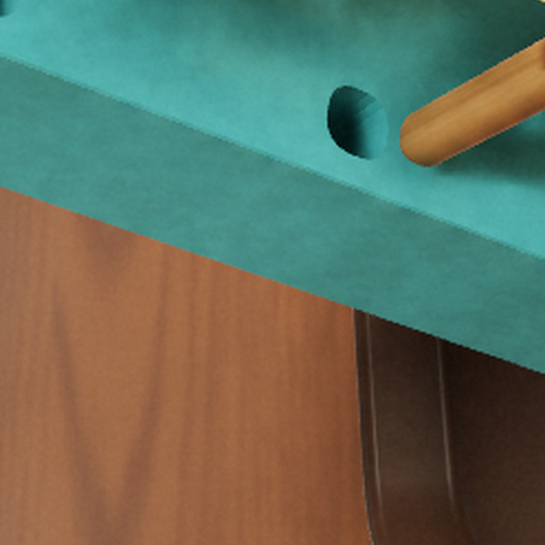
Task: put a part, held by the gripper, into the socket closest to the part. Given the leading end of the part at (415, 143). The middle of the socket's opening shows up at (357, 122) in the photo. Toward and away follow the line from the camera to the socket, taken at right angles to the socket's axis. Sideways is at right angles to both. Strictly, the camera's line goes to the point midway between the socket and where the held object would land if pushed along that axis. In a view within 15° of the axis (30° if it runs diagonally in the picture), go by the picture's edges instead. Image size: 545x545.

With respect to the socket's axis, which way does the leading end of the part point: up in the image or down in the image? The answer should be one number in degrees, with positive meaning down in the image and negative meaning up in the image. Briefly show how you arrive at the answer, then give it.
Leading end at (415, 143)
10 mm back along its center line: (463, 118)
If it were straight, that would be at (459, 115)
The difference has a component of 4.6 px down in the image
At about 7.65 px/mm, that's 4.6 / 7.65 = 0.6 mm
Its rear end leans asin(0.6 / 10) = 3° that way, so its leading end points up in the image
So: -3
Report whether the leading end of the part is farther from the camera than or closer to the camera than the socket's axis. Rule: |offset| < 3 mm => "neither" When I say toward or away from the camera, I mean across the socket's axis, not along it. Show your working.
Leading end at (415, 143), socket at (357, 122)
Gap along the axis ≈ 1.4 mm
Pushed straight in, it lands at (409, 147)
Its miss has a component of 29.3 px farther from the camera
Scale that way ≈ 5.48 px/mm
Offset = 29.3 / 5.48 = 5.3 mm
So: Farther
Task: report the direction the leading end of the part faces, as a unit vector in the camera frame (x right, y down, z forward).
[-0.60, 0.33, 0.72]
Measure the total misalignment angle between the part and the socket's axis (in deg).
4
